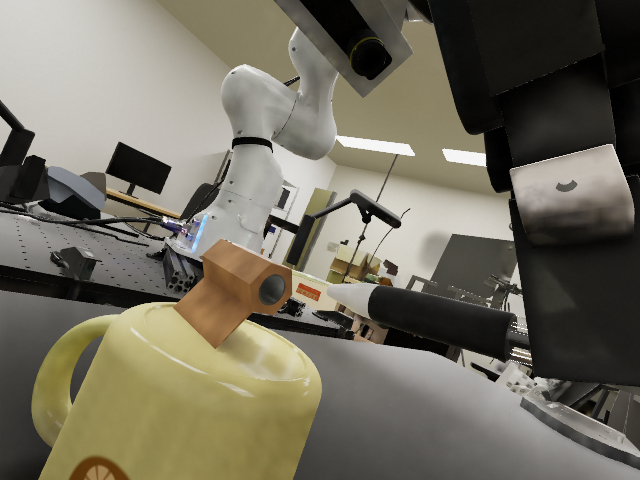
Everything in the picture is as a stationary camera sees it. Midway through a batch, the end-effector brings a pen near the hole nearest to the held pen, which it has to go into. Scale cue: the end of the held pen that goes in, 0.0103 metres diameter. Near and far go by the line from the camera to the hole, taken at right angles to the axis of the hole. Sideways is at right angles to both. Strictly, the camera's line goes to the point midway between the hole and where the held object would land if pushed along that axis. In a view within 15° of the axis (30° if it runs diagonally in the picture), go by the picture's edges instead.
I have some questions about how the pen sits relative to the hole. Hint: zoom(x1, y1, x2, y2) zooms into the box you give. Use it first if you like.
zoom(230, 160, 440, 370)
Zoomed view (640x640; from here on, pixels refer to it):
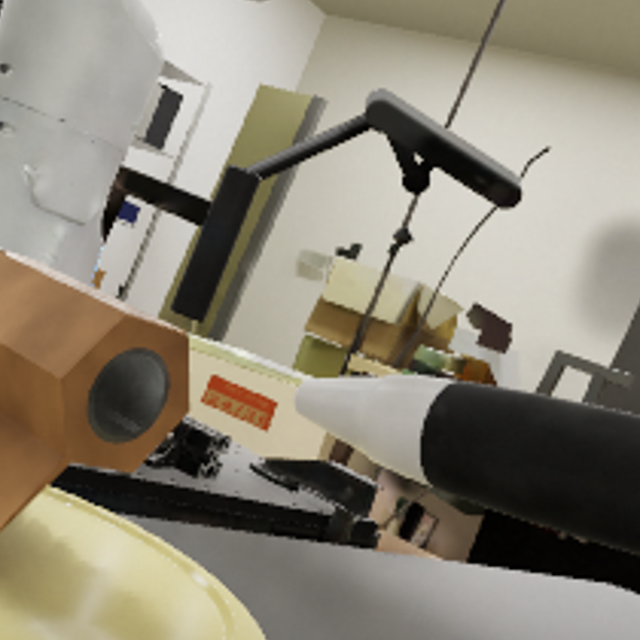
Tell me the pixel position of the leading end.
[304, 397]
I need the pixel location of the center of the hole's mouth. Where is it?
[129, 395]
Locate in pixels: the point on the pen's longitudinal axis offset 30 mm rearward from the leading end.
[561, 463]
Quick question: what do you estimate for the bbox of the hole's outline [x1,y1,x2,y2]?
[93, 354, 163, 436]
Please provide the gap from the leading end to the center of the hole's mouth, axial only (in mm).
29.6 mm
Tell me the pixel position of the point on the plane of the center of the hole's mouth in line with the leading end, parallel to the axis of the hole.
[141, 318]
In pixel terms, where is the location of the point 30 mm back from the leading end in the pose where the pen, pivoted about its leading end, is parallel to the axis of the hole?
[546, 513]
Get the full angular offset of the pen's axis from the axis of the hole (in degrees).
8.6°
